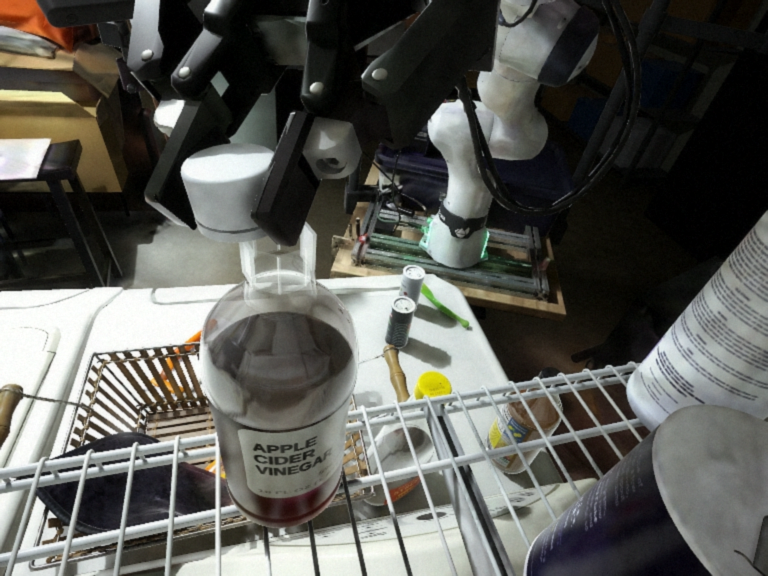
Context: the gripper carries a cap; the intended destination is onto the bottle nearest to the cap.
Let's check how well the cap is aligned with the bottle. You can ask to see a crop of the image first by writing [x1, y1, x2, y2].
[90, 60, 360, 330]
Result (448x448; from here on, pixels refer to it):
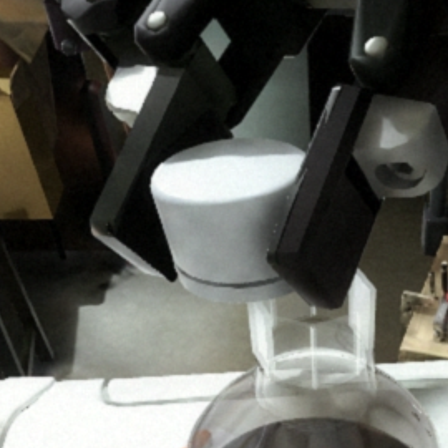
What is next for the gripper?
Tilt the cap's rear end 6° right and 3° toward the camera, pivoting on its bottom. Shift the cap 11 mm right and 5 mm toward the camera. Then push it straight on.
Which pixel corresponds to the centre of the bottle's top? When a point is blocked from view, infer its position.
[312, 288]
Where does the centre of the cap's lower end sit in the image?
[256, 260]
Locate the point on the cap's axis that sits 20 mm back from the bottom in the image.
[236, 169]
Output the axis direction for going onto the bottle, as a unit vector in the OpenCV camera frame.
[-0.13, 0.74, 0.66]
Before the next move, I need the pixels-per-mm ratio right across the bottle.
4.9
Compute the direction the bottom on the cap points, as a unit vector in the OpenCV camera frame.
[-0.01, 0.76, 0.65]
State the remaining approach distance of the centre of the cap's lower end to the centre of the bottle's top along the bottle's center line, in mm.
4 mm
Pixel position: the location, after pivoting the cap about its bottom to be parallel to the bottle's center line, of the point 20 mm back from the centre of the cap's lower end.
[247, 171]
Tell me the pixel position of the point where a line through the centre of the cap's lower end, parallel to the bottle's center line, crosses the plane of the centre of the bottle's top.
[258, 277]
